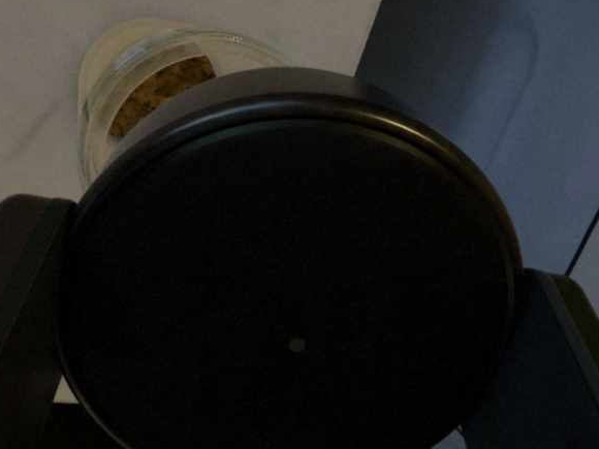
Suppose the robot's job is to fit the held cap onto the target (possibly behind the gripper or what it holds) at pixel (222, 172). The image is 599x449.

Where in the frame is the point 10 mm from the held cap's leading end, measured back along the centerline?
(293, 308)

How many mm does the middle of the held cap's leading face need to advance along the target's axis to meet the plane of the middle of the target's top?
31.3 mm

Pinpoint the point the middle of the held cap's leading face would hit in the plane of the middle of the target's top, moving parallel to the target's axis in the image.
(225, 186)

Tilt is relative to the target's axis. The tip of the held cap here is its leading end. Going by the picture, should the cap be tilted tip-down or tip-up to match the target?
tip-down

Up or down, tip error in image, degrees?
Up 3°

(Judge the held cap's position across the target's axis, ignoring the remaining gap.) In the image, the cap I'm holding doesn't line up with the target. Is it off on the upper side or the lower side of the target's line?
lower

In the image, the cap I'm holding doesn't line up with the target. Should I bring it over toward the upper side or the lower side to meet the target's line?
upper
